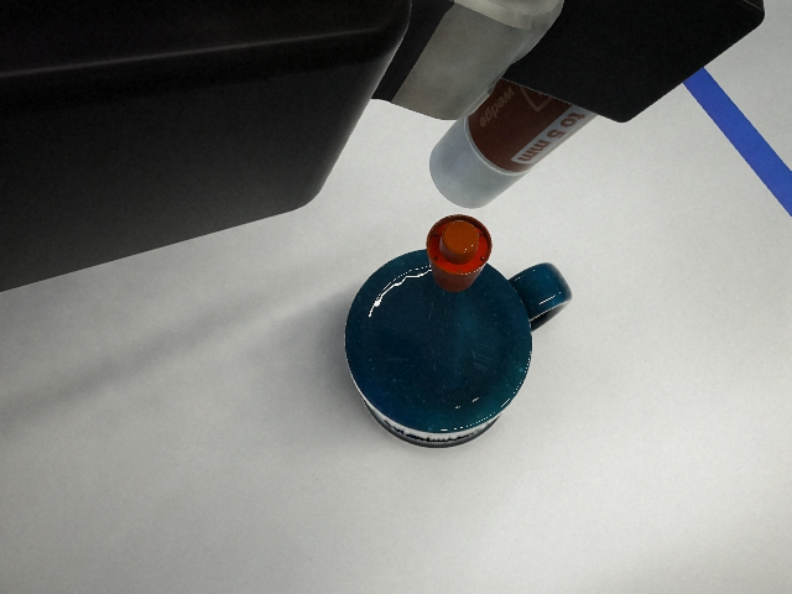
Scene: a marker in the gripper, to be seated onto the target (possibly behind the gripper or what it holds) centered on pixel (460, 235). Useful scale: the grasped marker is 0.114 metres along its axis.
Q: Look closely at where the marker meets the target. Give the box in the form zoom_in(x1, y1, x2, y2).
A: zoom_in(400, 40, 620, 260)
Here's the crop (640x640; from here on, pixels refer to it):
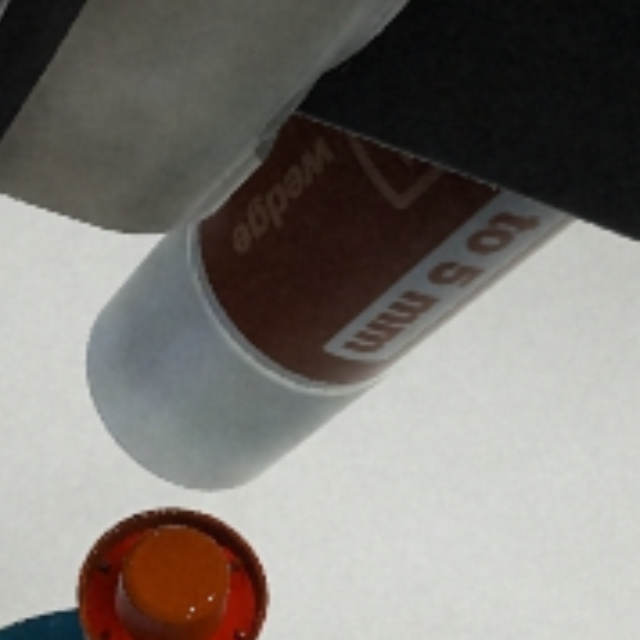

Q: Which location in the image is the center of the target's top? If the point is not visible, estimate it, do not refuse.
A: (176, 570)

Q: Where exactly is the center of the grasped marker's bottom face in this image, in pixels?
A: (187, 386)

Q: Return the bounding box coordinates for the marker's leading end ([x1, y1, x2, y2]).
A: [84, 283, 285, 493]

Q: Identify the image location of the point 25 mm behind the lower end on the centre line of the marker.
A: (378, 202)

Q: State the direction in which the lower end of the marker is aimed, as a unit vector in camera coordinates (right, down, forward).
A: [-0.37, 0.25, 0.89]

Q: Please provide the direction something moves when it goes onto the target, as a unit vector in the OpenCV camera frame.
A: [0.04, 0.31, 0.95]

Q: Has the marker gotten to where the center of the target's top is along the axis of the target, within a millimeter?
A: No

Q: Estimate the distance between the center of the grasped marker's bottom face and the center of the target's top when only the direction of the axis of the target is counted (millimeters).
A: 27.0 mm

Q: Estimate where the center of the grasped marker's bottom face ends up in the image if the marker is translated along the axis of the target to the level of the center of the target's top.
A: (163, 537)

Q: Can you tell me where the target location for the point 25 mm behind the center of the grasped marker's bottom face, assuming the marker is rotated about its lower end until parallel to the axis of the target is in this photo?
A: (221, 173)

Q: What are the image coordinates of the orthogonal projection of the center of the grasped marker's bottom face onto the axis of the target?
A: (203, 425)

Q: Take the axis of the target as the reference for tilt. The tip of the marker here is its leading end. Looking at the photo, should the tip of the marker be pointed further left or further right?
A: It should be pointed further right.

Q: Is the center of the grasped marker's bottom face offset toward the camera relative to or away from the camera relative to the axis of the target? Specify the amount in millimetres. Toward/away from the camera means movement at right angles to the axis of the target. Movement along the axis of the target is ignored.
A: Away, 3.2 mm

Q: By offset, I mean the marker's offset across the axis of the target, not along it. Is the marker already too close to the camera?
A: No

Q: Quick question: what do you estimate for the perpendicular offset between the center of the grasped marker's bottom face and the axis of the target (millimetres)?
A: 3.6 mm
